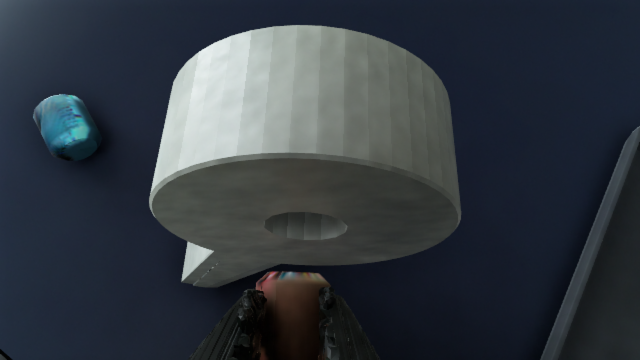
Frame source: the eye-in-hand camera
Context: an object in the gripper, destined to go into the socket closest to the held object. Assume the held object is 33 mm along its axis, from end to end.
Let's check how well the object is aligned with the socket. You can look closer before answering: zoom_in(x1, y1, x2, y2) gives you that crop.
zoom_in(180, 120, 400, 340)
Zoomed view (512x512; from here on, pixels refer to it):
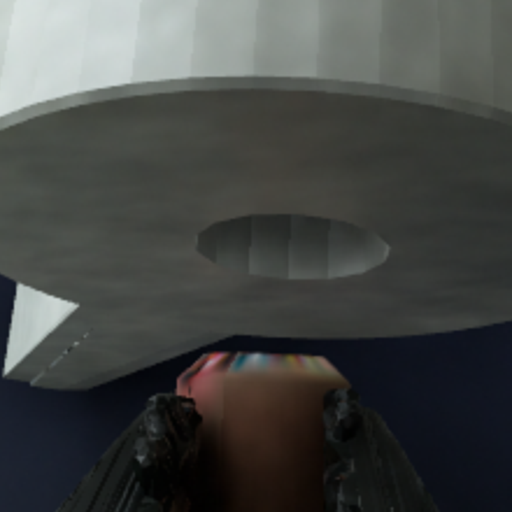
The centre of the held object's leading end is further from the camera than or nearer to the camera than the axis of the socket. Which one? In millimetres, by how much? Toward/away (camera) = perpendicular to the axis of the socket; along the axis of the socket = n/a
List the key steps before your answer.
Leading end at (265, 356), socket at (292, 249)
Gap along the axis ≈ 7.5 mm
Pushed straight in, it lands at (269, 279)
Its miss has a component of 30.8 px further from the camera
Scale that way ≈ 3.43 px/mm
Offset = 30.8 / 3.43 = 9.0 mm
Answer: Further, 9.0 mm
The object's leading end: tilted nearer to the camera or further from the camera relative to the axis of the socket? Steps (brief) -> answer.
If it were straight, the object would be seen about 76° from end-on
It's seen about 87° from end-on
Its tail end leans 87 - 76 = 11° further from the camera, so its leading end points nearer to the camera
Answer: Nearer
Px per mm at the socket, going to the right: 11.2
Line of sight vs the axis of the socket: 71 degrees
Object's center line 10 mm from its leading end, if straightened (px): (259, 466)
